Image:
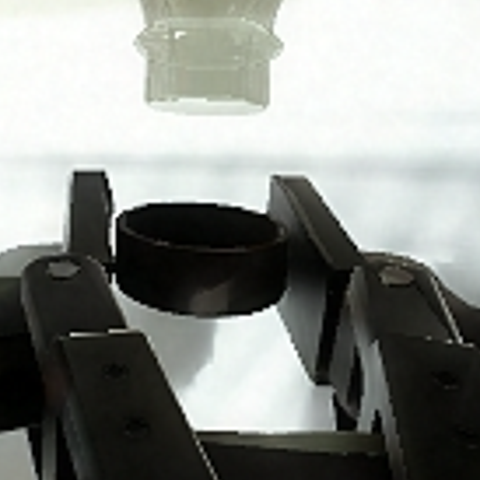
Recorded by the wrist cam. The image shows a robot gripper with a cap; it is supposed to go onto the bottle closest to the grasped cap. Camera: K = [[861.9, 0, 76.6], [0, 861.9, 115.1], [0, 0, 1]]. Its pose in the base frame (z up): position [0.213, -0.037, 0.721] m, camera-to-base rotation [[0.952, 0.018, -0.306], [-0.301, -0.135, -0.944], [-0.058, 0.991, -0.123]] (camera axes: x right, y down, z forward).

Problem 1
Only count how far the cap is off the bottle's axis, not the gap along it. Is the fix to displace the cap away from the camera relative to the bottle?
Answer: Yes
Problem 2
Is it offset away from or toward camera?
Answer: Toward
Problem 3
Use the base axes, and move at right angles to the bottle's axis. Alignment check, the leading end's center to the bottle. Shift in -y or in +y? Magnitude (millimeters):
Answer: Can't tell exactly from this view: somewhere between 19.0 mm -y and 5.0 mm -y. A closer look or another angle would help.
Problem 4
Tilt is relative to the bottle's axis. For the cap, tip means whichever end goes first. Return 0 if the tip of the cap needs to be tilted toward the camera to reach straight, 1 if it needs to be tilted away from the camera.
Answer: 1
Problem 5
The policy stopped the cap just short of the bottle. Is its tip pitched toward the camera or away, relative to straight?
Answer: Its tip is pitched toward the camera.
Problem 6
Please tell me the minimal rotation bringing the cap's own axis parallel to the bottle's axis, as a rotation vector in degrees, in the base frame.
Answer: [-16, 4, 0]
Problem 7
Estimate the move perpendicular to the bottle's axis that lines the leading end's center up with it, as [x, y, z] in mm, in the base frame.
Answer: [-2.8, -16.2, 0.0]
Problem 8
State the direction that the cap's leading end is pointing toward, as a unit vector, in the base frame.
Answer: [0.06, 0.28, -0.96]
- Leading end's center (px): [201, 223]
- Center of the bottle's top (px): [205, 109]
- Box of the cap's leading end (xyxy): [114, 200, 290, 251]
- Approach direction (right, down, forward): [0.06, -0.99, 0.12]
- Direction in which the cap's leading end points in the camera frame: [0.03, -0.99, -0.16]
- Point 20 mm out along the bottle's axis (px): [201, 211]
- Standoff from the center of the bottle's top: 22.4 mm
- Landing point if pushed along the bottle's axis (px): [206, 96]
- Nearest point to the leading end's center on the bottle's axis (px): [200, 224]
